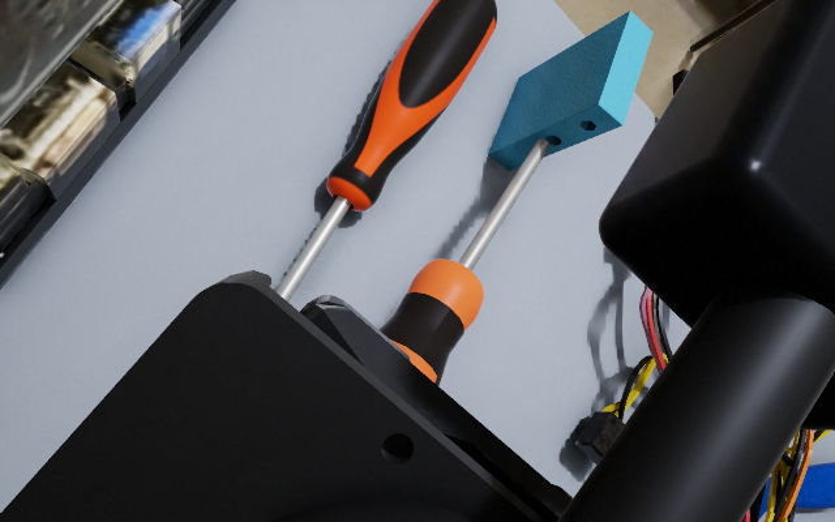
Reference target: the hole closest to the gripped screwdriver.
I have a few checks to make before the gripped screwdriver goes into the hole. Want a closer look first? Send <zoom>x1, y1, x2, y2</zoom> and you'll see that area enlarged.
<zoom>470, 80, 610, 220</zoom>
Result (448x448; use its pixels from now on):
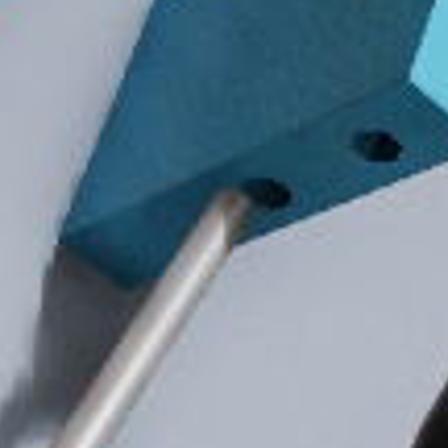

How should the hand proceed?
Swing the gripped screwdriver's tail end 9° to the right and 14° away from the viewer, pivoting on its leading end. Move the gripped screwdriver 3.2 mm to the right. Then slide it straight in.

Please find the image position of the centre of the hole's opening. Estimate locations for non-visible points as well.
(266, 193)

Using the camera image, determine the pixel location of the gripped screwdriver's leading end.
(234, 206)

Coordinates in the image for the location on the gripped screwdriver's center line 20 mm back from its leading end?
(171, 304)

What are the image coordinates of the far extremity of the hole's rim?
(260, 207)

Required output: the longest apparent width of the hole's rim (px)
52

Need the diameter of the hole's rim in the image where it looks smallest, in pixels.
30

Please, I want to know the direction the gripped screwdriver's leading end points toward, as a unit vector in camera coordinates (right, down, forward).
[0.49, -0.70, 0.52]

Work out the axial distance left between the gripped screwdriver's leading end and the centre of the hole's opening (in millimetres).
2.9

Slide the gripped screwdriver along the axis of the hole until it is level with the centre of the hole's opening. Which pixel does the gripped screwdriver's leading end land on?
(241, 187)

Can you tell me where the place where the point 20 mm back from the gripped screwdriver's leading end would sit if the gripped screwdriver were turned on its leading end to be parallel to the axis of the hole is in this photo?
(186, 335)

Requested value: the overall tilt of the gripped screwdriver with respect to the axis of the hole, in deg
16
